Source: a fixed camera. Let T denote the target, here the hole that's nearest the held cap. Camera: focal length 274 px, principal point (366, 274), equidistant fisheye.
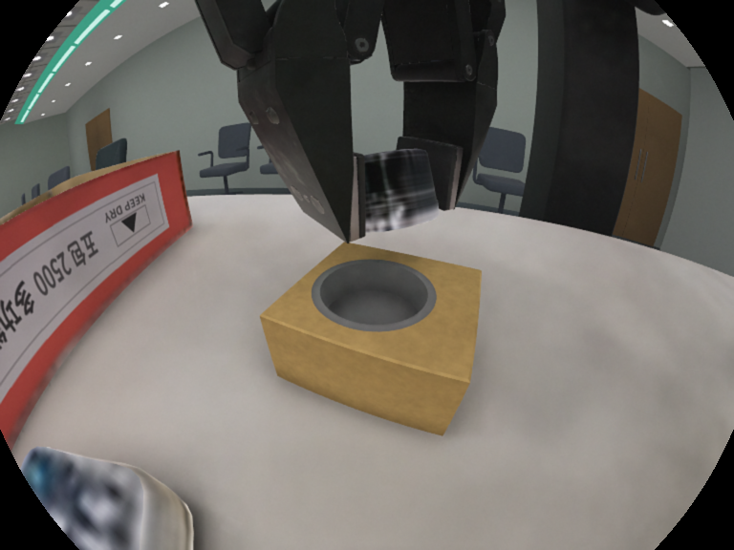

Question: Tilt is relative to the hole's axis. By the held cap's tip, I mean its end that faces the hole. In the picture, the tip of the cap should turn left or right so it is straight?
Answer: left
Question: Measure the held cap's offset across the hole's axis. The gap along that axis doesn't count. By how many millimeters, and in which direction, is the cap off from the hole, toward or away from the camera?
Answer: 11.3 mm away from the camera
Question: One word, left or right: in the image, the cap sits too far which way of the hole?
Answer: right
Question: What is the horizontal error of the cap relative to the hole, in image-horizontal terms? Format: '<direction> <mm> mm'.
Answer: right 3.3 mm
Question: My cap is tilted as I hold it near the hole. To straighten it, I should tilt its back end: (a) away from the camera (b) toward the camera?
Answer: b
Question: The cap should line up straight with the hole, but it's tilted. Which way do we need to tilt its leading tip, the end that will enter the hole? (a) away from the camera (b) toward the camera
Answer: a
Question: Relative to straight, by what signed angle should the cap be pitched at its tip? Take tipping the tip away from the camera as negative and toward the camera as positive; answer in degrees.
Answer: -10.6°
